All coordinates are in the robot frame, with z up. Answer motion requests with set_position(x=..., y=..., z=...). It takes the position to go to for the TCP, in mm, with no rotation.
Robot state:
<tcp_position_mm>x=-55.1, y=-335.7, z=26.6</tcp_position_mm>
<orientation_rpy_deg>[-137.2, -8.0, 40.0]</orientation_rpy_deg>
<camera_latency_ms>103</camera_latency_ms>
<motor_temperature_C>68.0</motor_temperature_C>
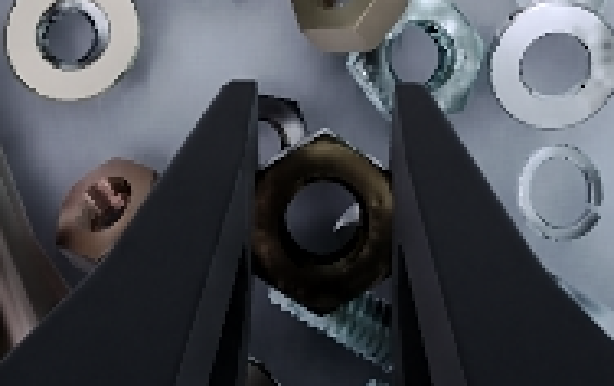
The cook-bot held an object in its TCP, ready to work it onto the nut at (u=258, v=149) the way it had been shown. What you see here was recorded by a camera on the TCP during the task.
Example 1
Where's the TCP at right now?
x=-55.1, y=-335.7, z=26.6

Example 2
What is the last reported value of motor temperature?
68.0 C

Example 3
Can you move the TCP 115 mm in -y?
set_position(x=-55.1, y=-450.7, z=26.6)
